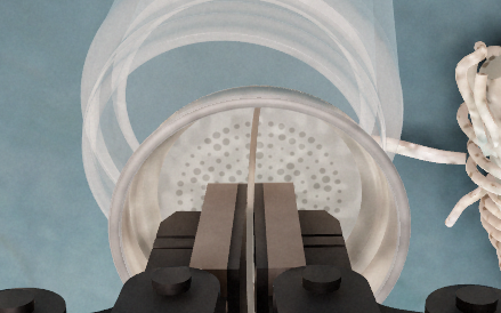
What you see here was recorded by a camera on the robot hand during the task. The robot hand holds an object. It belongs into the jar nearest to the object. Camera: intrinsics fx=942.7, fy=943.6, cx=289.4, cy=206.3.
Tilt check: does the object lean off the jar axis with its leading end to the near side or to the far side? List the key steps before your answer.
If it were straight, the object would be seen about 35° from end-on
It's seen about 28° from end-on
Its tail end leans 35 - 28 = 7° to the near side, so its leading end points to the far side
So: far side

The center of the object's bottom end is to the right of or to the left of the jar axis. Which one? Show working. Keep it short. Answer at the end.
Leading end at (259, 196), jar at (231, 168)
Gap along the axis ≈ 8.4 mm
Pushed straight in, it lands at (263, 171)
Its miss has a component of 31.9 px right
Scale that way ≈ 5.21 px/mm
Offset = 31.9 / 5.21 = 6.1 mm
So: right

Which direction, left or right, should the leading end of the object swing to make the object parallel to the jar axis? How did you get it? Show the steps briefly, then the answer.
Leading end at (259, 196)
10 mm back along its center line: (260, 222)
If it were straight, that would be at (255, 228)
The difference has a component of 3.5 px right
At about 5.69 px/mm, that's 3.5 / 5.69 = 0.6 mm
Its tail end leans asin(0.6 / 10) = 3° that way, so its leading end points left
So: right

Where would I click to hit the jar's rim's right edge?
(368, 191)

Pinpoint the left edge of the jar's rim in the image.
(92, 146)

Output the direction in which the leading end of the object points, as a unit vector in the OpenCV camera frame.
[-0.03, -0.47, 0.88]
